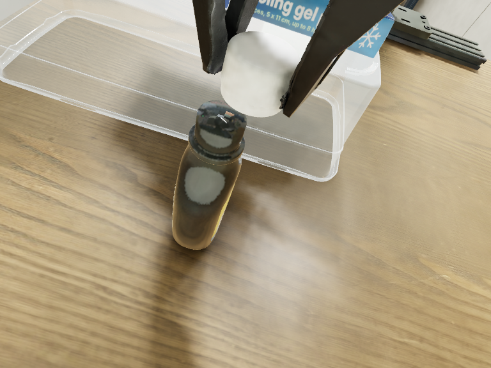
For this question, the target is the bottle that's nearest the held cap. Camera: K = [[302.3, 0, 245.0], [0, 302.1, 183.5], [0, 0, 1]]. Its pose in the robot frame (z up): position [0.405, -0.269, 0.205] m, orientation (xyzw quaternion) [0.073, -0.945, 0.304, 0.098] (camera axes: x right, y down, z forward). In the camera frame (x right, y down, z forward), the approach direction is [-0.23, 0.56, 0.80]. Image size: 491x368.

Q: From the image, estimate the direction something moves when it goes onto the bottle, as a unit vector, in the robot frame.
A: [0.00, 0.00, -1.00]

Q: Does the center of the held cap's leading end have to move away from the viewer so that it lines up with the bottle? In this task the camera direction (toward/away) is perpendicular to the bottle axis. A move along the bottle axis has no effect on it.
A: no

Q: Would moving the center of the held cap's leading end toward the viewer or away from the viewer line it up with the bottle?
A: toward

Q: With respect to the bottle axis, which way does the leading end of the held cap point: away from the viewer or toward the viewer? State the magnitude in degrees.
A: toward, 1 deg

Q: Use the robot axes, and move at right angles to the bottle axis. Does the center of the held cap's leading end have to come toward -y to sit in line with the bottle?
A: no

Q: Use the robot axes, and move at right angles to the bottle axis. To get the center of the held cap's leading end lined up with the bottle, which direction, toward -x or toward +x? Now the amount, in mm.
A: +x, 11 mm

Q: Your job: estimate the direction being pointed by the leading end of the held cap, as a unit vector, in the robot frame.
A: [-0.02, 0.01, -1.00]

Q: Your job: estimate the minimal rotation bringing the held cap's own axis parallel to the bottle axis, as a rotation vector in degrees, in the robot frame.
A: [-1, -1, 0]
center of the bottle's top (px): [222, 117]
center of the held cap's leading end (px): [253, 94]
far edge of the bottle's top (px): [227, 101]
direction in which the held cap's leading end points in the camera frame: [-0.21, 0.57, 0.79]

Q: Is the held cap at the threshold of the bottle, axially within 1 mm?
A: no
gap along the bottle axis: 16 mm
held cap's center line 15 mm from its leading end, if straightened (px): [262, 65]
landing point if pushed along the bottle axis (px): [244, 120]
